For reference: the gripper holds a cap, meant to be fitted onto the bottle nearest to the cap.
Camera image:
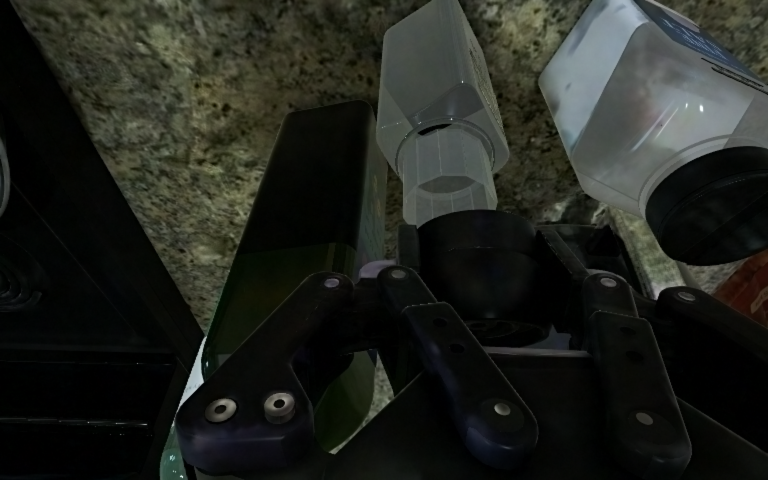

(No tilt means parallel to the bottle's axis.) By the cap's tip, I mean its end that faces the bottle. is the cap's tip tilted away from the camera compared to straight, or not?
no
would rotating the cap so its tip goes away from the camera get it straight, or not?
yes
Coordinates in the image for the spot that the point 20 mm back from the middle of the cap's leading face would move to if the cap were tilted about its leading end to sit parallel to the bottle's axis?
(477, 279)
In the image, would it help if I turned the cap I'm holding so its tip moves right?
No
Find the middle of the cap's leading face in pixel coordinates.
(472, 238)
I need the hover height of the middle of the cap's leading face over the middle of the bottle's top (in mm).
22
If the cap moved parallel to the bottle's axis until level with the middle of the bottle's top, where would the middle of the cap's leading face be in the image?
(466, 200)
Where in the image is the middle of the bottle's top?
(449, 209)
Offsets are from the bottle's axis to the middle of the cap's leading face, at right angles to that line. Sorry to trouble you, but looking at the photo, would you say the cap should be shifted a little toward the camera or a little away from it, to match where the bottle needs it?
away
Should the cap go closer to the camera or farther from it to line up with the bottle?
Farther
